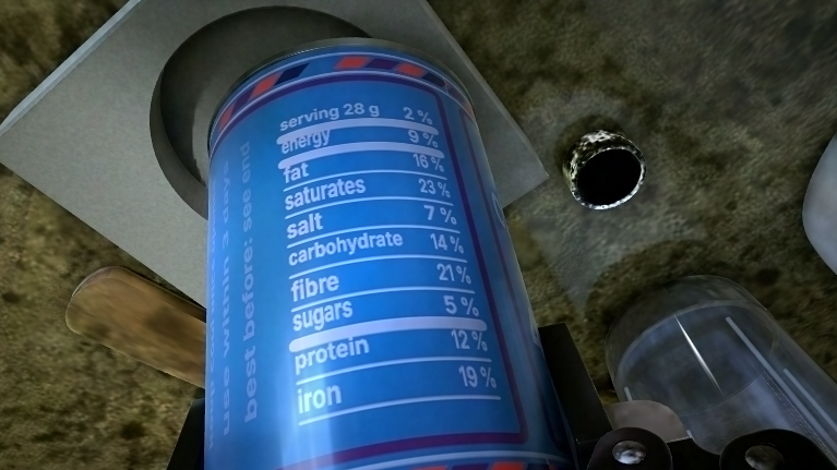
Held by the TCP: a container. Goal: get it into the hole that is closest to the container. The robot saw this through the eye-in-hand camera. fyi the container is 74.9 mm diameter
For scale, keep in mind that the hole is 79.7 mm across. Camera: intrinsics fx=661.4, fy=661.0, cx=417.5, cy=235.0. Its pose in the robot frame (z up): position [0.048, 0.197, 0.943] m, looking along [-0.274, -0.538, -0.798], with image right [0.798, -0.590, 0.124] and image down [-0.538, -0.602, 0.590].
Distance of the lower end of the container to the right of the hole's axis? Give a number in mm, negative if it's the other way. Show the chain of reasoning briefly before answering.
Leading end at (346, 144), hole at (290, 140)
Gap along the axis ≈ 12.9 mm
Pushed straight in, it lands at (344, 124)
Its miss has a component of 54.3 px to the right
Scale that way ≈ 3.38 px/mm
Offset = 54.3 / 3.38 = 16.1 mm
=> 16.1
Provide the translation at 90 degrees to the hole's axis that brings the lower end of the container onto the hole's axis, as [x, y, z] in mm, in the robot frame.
[-15.8, 6.4, 0.0]
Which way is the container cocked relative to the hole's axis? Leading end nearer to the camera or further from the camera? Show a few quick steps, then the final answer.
If it were straight, the container would be seen about 29° from end-on
It's seen about 47° from end-on
Its tail end leans 47 - 29 = 18° further from the camera, so its leading end points nearer to the camera
=> nearer
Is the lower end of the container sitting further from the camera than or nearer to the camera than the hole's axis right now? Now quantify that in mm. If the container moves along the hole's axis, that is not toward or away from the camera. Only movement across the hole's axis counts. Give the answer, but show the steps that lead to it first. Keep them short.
Leading end at (346, 144), hole at (290, 140)
Gap along the axis ≈ 12.9 mm
Pushed straight in, it lands at (344, 124)
Its miss has a component of 16.9 px nearer to the camera
Scale that way ≈ 3.0 px/mm
Offset = 16.9 / 3.0 = 5.6 mm
=> nearer, 5.6 mm
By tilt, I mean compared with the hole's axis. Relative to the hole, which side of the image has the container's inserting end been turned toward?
Left
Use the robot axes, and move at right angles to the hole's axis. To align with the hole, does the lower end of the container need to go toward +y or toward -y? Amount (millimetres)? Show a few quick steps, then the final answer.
Move to the right ≈ -16.1 mm, along [0.75, -0.66, 0.00]
Move further from the camera ≈ 5.6 mm, along [-0.66, -0.75, 0.00]
y: -16.1 × -0.66 + 5.6 × -0.75 = 6.4 mm
=> +y, 6.4 mm
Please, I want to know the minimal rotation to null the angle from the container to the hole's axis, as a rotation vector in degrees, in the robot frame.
[-17, 9, 0]
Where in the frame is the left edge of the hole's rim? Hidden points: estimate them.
(150, 137)
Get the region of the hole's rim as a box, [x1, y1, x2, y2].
[150, 6, 421, 245]
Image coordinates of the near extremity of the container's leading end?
(354, 36)
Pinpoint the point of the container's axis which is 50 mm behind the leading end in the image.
(367, 297)
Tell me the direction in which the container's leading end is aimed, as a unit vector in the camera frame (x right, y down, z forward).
[-0.16, -0.81, 0.56]
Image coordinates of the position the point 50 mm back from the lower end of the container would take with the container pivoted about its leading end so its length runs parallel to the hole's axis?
(354, 252)
